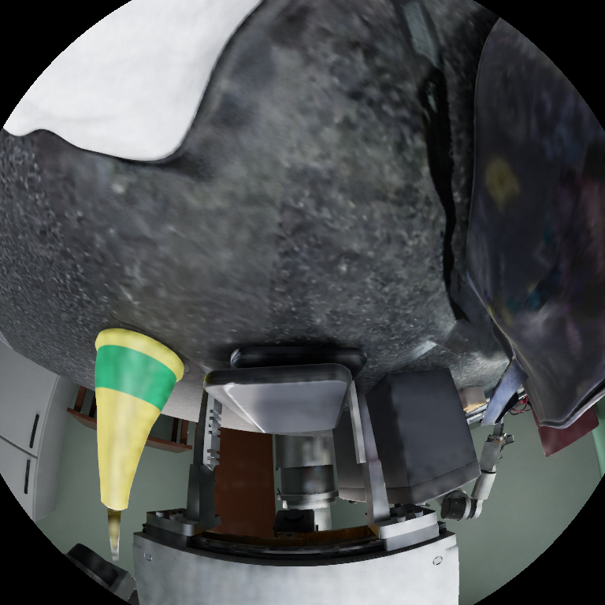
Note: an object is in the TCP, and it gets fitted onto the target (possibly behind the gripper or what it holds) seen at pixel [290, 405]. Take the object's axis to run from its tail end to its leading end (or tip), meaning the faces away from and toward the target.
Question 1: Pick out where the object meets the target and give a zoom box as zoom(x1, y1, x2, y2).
zoom(170, 300, 430, 560)
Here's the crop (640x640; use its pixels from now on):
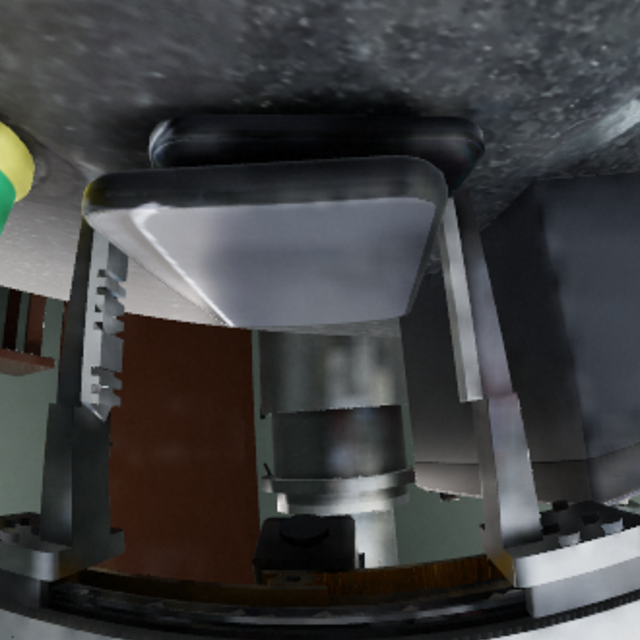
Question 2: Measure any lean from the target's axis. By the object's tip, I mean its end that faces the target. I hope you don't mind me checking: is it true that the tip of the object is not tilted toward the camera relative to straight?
No
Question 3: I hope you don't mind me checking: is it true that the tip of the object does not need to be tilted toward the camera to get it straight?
Yes
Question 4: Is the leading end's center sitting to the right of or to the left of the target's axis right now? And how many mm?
1 mm left
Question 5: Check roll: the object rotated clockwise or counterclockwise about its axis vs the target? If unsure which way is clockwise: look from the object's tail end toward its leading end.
Counterclockwise
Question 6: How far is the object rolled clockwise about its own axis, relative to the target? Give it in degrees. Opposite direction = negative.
-12
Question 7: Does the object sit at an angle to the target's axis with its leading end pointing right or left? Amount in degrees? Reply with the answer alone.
1° right
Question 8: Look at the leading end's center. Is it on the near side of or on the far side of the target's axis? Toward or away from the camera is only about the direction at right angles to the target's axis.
Near side
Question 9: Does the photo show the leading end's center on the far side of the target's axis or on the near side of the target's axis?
Near side
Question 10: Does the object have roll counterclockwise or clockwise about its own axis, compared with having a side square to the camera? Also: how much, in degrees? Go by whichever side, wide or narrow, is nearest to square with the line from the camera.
6° counterclockwise
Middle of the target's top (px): [296, 259]
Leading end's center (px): [294, 259]
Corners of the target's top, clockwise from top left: [152, 147], [490, 147], [364, 306], [196, 308]
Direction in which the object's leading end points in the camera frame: [-0.05, -0.77, 0.64]
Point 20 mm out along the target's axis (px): [300, 320]
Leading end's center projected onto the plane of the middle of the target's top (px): [293, 246]
